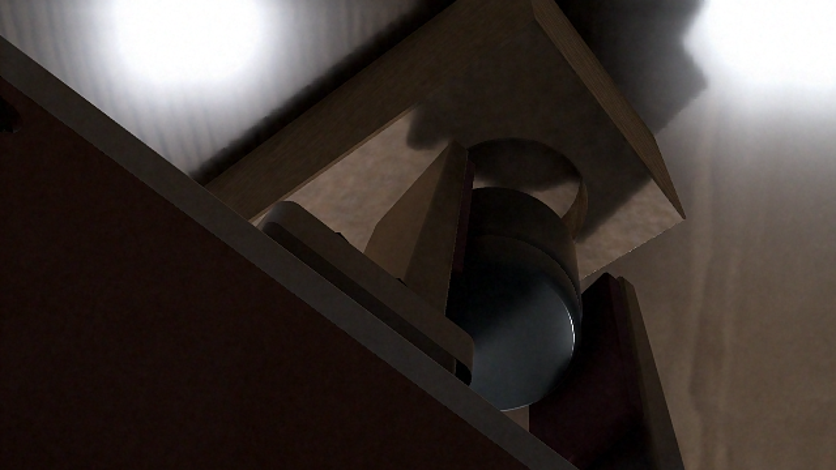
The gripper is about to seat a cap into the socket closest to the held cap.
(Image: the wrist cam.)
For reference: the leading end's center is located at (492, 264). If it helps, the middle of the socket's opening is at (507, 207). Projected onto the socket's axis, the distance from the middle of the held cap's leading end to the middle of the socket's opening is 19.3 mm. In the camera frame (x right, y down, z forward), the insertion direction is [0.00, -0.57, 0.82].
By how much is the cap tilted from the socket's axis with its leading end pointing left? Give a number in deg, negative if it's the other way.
-4

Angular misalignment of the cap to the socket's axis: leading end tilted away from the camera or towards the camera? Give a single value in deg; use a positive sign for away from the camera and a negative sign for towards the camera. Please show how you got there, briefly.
Leading end at (492, 264)
20 mm back along its center line: (489, 318)
If it were straight, that would be at (499, 334)
The difference has a component of 15.8 px towards the camera
At about 4.57 px/mm, that's 15.8 / 4.57 = 3.5 mm
Its tail end leans asin(3.5 / 20) = 10° that way, so its leading end points away from the camera
=> 10
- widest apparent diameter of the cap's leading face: 168 px
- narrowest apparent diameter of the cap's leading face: 149 px
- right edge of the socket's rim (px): (587, 198)
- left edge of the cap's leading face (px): (409, 271)
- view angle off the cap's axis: 27 degrees
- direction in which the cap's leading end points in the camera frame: [0.09, -0.42, 0.90]
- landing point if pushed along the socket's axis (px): (486, 207)
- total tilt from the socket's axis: 11 degrees
